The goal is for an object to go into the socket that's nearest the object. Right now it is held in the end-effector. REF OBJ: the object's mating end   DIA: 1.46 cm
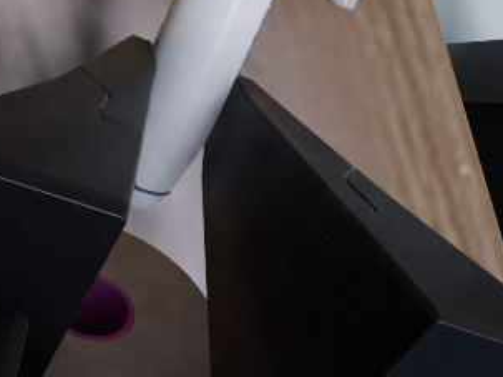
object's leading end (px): [130, 206]
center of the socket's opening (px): [87, 303]
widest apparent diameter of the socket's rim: 87 px
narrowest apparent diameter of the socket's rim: 57 px
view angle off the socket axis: 51°
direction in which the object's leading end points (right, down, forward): [-0.38, 0.89, 0.24]
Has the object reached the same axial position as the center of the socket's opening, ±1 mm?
no
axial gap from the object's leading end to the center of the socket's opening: 28.4 mm
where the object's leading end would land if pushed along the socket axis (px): [82, 323]
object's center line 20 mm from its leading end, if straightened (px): [168, 114]
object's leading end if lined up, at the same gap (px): [134, 189]
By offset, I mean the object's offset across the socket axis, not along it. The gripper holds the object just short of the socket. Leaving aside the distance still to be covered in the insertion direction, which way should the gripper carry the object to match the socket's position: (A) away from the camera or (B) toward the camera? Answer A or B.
A
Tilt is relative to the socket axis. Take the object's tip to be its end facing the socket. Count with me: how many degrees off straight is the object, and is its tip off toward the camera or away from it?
6 degrees, toward the camera.
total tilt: 6°
